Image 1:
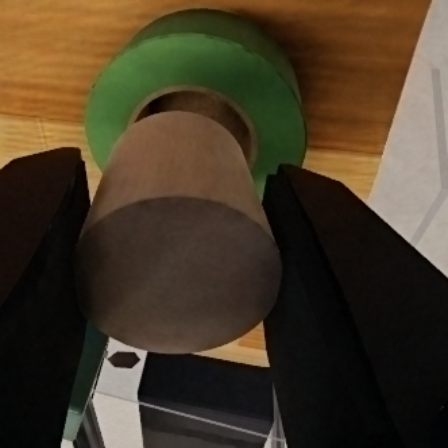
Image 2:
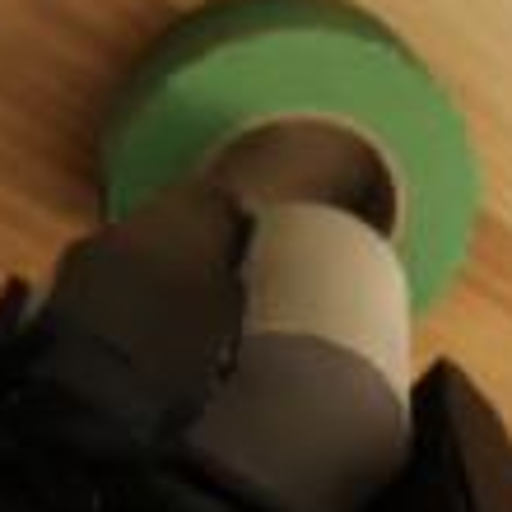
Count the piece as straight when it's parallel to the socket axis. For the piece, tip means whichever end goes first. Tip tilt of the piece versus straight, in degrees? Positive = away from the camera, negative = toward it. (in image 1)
+10°

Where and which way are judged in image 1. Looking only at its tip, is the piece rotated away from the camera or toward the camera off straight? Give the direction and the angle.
Away from the camera, 10°

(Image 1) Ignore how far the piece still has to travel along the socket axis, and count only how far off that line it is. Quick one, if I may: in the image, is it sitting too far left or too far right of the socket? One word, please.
left

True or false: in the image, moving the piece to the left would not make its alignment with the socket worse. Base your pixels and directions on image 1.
False

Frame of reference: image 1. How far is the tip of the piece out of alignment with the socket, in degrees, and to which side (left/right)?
8 degrees, left

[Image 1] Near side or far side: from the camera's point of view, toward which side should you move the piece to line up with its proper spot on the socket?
Far side
